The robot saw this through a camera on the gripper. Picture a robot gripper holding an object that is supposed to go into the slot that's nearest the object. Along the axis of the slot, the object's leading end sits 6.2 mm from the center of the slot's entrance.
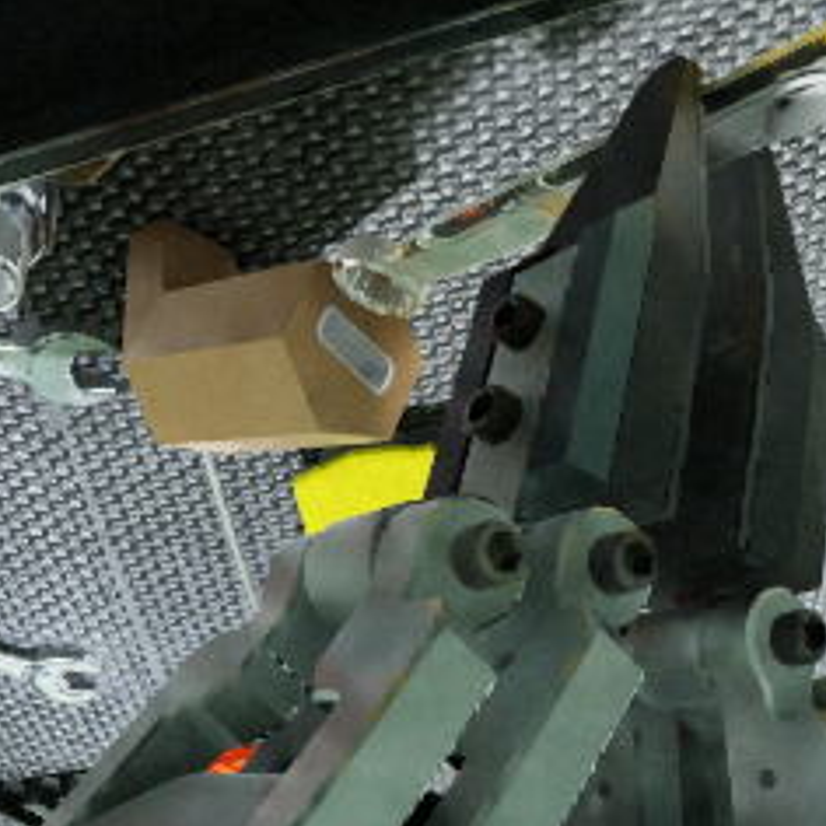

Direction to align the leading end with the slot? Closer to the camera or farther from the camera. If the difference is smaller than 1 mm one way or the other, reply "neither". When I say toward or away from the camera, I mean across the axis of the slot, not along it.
farther
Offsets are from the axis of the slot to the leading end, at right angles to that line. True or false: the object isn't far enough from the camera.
True
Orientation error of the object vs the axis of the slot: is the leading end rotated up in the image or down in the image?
down
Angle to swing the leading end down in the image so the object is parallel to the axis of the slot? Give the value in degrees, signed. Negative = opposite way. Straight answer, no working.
-4.6
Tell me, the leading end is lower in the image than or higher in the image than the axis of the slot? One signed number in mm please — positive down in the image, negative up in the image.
-10.4
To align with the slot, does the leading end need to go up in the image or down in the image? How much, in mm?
10.4 mm down
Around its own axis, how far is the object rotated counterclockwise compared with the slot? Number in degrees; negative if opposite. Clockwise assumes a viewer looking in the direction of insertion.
+1.2
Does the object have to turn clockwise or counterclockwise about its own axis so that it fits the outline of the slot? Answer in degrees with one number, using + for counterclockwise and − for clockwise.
-1.2
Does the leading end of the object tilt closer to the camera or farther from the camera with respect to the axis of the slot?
farther
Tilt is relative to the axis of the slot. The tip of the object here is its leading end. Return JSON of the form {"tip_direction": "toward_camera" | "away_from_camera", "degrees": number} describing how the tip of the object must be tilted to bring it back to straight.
{"tip_direction": "toward_camera", "degrees": 13.2}
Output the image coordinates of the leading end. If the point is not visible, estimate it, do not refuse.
(356, 286)
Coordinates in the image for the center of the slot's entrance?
(356, 350)
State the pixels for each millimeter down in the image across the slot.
5.9
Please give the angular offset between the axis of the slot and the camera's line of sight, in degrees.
45.2
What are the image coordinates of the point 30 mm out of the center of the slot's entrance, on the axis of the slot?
(493, 327)
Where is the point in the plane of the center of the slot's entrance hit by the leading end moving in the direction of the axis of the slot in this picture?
(330, 292)
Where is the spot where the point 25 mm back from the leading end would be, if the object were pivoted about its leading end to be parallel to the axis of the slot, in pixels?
(472, 262)
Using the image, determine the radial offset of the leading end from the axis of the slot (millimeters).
11.0
